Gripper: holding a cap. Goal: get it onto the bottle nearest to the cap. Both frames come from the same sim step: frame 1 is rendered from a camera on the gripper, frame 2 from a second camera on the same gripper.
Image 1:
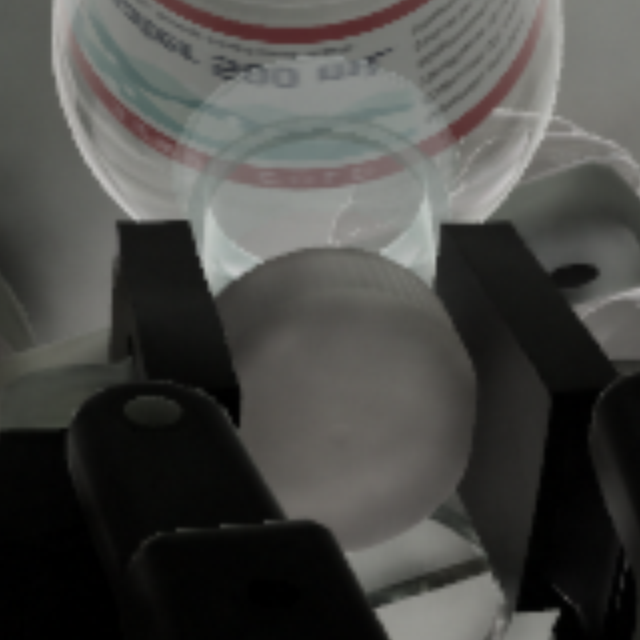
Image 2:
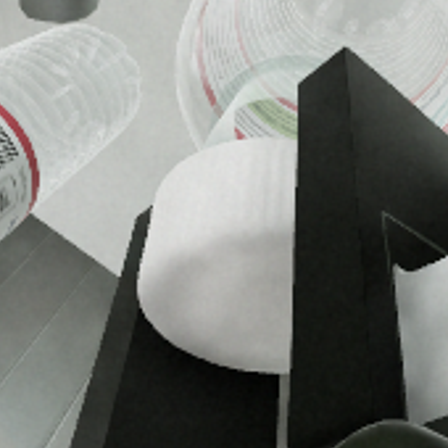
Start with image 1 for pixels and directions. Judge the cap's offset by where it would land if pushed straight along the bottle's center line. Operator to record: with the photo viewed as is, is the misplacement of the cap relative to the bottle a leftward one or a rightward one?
Leftward

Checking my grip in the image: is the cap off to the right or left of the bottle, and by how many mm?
Left, 1 mm

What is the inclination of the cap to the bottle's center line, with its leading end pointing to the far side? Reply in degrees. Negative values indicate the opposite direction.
+18

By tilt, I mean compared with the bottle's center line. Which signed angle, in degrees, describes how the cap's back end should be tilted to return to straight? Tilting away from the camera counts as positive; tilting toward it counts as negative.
+18°

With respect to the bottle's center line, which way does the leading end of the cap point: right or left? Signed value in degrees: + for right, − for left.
-9

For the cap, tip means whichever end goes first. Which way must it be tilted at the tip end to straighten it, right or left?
right
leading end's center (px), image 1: (319,380)
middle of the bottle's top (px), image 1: (318,229)
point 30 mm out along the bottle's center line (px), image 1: (328,442)
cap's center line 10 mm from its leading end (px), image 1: (338,429)
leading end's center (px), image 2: (271,224)
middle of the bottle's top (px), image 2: (297,145)
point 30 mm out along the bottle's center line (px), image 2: (250,268)
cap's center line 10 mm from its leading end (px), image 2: (267,302)
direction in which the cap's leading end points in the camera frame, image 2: [0.05, -0.61, 0.79]
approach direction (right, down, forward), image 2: [0.22, -0.33, 0.92]
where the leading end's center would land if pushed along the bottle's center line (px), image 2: (301,143)
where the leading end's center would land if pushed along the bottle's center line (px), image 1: (312,228)
